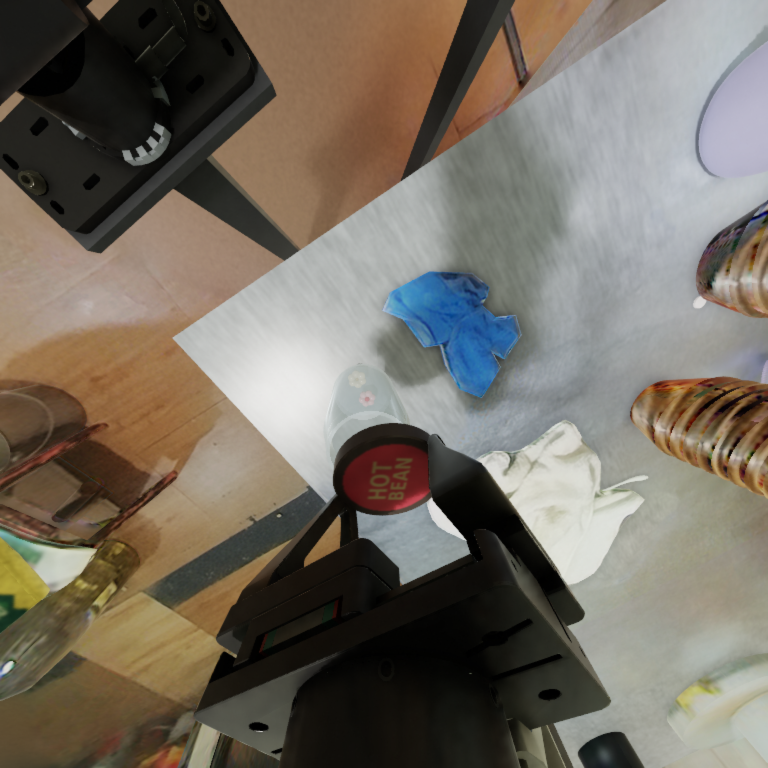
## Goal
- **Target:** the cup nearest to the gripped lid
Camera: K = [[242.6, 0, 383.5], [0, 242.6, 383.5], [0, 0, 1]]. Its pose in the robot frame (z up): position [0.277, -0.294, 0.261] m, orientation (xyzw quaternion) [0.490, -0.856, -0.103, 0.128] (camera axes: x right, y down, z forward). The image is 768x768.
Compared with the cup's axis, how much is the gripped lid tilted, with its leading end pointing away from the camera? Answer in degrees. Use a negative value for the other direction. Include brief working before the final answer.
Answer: If it were straight, the gripped lid would be seen about 37° from end-on
It's seen about 47° from end-on
Its rear end leans 47 - 37 = 10° away from the camera, so its leading end points toward the camera
Answer: -10

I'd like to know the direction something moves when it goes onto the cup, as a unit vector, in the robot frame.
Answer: [0.00, 0.00, -1.00]

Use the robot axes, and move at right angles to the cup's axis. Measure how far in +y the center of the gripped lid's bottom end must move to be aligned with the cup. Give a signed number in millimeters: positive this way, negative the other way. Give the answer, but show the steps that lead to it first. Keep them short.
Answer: Move right ≈ -10.8 mm, along [-0.37, -0.93, 0.00]
Move away from the camera ≈ -7.2 mm, along [-0.93, 0.37, 0.00]
y: -10.8 × -0.93 + -7.2 × 0.37 = 7.4 mm
Answer: 7.4

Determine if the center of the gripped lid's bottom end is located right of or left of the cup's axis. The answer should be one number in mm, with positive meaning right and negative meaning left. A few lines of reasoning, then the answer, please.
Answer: Leading end at (388, 466), cup at (369, 450)
Gap along the axis ≈ 11.3 mm
Pushed straight on, it lands at (386, 456)
Its miss has a component of 15.3 px right
Scale that way ≈ 1.42 px/mm
Offset = 15.3 / 1.42 = 10.8 mm
Answer: 10.8

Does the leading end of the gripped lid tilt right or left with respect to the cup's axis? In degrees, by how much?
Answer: Right, 2 degrees

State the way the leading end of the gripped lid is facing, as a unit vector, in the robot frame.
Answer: [0.15, -0.10, -0.98]

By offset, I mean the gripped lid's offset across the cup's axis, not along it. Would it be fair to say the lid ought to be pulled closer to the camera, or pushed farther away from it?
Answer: pulled

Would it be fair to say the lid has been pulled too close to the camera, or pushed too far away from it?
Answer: pushed

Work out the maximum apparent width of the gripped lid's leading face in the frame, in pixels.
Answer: 107 px

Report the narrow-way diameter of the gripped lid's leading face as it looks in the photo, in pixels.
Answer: 77 px

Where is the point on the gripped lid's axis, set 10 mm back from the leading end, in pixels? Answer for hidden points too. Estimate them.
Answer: (390, 478)

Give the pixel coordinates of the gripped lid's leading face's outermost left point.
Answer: (335, 474)

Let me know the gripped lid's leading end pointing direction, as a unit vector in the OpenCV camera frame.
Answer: [-0.11, -0.47, 0.88]

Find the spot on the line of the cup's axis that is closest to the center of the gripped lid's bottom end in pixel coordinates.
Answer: (370, 460)

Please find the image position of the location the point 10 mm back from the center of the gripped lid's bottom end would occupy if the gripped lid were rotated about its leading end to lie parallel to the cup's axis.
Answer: (390, 476)

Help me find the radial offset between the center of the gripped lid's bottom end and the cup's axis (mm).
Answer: 13.0 mm
